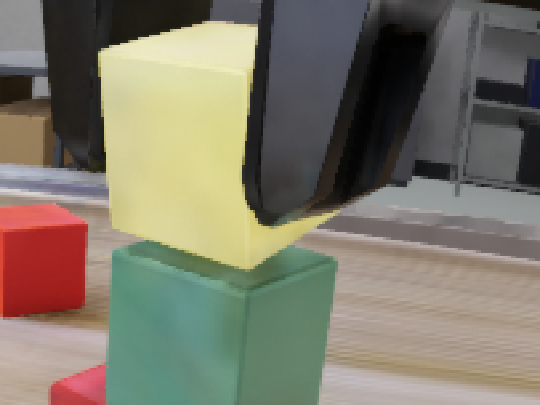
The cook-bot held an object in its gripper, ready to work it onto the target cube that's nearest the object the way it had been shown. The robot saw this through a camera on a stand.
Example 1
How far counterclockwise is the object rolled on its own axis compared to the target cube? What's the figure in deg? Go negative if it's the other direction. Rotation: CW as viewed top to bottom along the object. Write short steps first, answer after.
Across its bottom, its midline runs from (165, 202) to (300, 239)
Matched to the target cube, that would run from (165, 202) to (300, 240)
So it's rolled about 0°
Answer: 0
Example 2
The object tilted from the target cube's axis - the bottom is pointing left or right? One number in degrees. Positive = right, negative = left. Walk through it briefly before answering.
Bottom at (229, 220)
30 mm back along its center line: (226, 46)
If it were straight, that would be at (246, 43)
The difference has a component of 19.3 px left
At about 6.23 px/mm, that's 19.3 / 6.23 = 3.1 mm
Its top leans asin(3.1 / 30) = 6° that way, so its bottom points right
Answer: 6
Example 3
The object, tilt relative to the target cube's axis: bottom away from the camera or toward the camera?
Away
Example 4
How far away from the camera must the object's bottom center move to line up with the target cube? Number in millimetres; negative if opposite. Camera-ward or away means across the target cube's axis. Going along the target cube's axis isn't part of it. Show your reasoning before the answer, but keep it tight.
Bottom at (229, 220), target cube at (227, 252)
Gap along the axis ≈ 5.9 mm
Pushed straight on, it lands at (226, 252)
Its miss has a component of 1.0 px toward the camera
Scale that way ≈ 1.62 px/mm
Offset = 1.0 / 1.62 = 0.6 mm
Answer: 0.6
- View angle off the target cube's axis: 74°
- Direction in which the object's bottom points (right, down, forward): [0.01, 0.88, 0.47]
